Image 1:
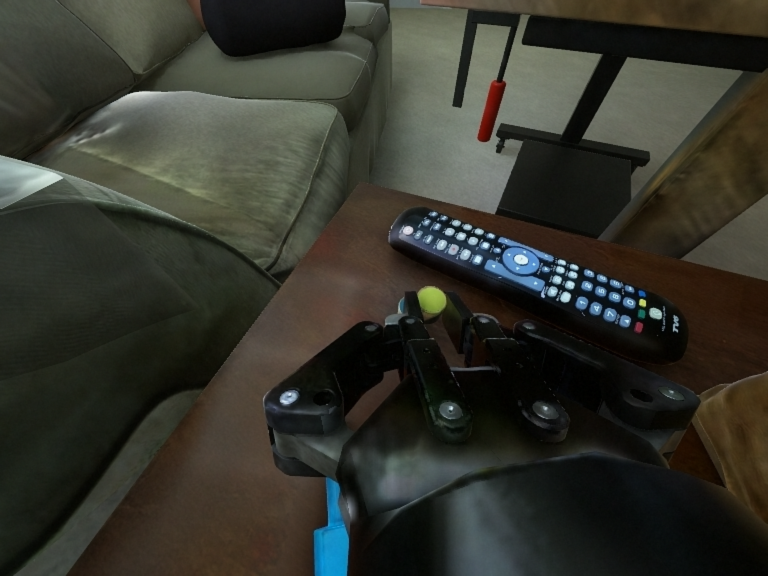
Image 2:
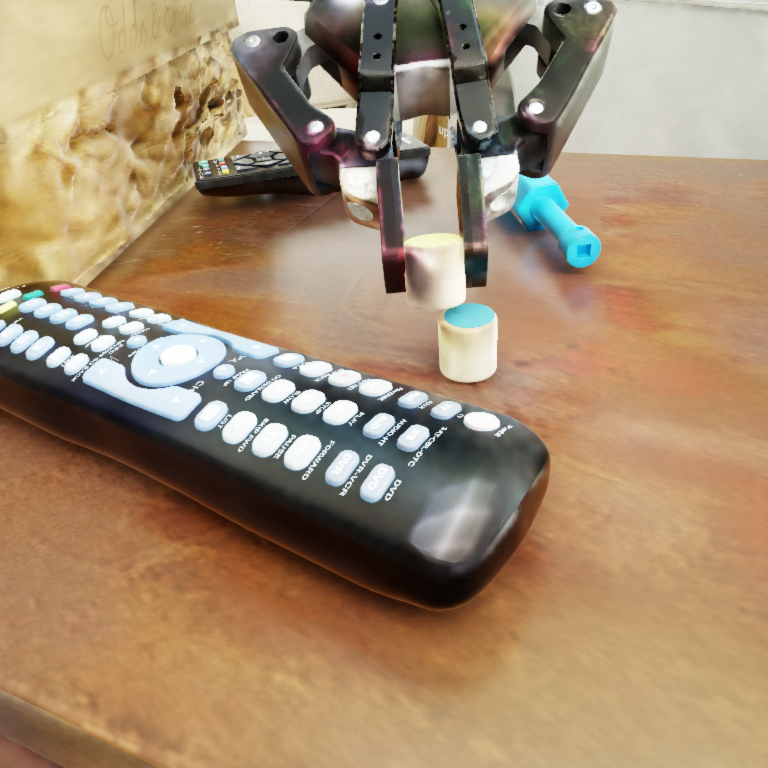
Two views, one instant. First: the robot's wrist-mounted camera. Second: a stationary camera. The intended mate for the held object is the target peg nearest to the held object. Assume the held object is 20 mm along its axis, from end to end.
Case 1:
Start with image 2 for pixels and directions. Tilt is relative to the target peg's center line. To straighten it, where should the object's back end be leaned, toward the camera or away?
It should be leaned toward the camera.
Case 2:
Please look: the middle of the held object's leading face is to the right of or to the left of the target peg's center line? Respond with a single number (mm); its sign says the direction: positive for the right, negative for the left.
-9
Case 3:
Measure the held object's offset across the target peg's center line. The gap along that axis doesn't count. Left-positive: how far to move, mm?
-9 mm
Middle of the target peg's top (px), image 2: [467, 316]
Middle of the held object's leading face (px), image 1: [426, 311]
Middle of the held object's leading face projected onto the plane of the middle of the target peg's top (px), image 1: [426, 313]
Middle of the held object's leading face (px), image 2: [436, 301]
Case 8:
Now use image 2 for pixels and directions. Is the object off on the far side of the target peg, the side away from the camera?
Yes
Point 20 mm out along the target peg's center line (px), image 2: [466, 254]
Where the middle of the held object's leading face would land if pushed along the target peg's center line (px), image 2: [436, 308]
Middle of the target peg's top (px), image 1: [411, 305]
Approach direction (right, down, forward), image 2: [0.08, 0.84, 0.54]
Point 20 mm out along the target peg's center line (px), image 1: [414, 288]
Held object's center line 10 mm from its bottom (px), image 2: [434, 270]
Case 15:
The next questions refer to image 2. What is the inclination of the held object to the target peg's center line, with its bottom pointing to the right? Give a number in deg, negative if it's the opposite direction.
1
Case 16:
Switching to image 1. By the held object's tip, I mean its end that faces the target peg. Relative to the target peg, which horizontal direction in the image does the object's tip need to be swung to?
Right
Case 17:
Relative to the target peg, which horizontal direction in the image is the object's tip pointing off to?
Left
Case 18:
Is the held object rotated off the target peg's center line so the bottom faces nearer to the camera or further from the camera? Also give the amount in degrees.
8° further
